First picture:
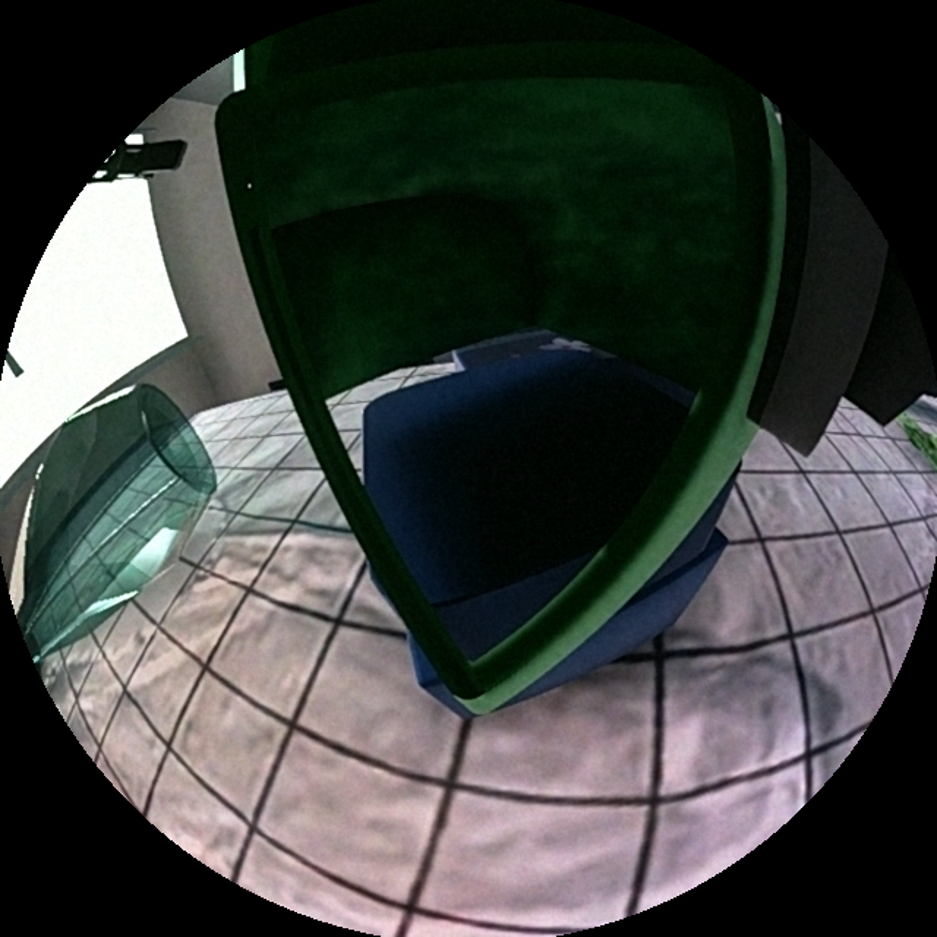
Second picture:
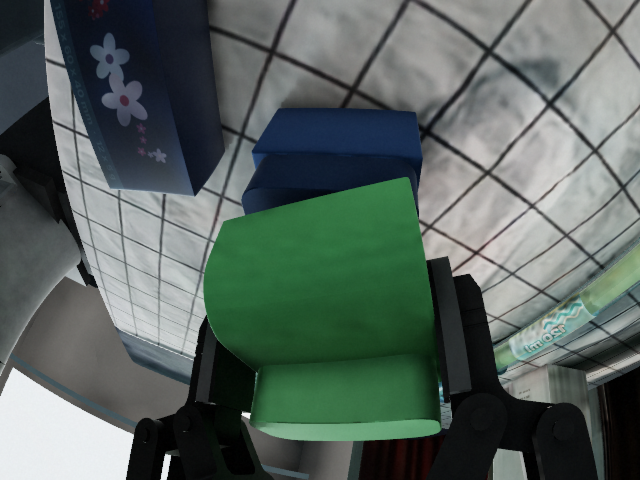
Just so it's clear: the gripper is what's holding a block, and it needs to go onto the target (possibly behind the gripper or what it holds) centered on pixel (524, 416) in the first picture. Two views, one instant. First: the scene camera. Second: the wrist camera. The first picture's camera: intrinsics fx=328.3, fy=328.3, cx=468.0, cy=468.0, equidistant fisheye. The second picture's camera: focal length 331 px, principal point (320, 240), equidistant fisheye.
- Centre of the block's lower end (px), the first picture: (527, 406)
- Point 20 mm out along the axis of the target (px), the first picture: (512, 304)
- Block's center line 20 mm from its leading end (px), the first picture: (524, 282)
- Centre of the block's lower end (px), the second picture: (338, 263)
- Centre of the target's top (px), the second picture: (329, 253)
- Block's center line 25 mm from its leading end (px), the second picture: (334, 323)
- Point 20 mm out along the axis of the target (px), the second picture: (320, 298)
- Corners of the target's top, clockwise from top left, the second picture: (234, 185), (423, 196), (401, 303), (268, 289)
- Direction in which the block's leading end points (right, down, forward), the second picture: [0.08, -0.71, 0.70]
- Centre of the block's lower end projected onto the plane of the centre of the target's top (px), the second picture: (339, 255)
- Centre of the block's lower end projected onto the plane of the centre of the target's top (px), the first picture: (529, 426)

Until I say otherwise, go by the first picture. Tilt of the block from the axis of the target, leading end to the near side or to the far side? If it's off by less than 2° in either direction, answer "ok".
Far side

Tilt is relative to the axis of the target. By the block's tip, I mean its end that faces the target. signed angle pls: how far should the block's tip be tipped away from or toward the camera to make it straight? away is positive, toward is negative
-4°

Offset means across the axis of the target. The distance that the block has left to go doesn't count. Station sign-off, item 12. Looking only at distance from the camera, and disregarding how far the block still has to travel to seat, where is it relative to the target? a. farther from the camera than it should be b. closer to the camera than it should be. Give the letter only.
b

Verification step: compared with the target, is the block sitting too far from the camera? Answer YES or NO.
NO

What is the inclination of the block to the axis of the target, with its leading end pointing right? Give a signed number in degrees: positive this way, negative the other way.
-4

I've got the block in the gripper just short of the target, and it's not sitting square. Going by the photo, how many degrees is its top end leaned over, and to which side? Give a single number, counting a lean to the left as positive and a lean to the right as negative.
-4°

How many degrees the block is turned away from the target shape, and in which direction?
17° counterclockwise

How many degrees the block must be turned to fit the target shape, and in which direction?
17° clockwise

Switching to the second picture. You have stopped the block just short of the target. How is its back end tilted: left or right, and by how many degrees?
Right, 5°

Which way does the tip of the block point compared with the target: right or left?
Left
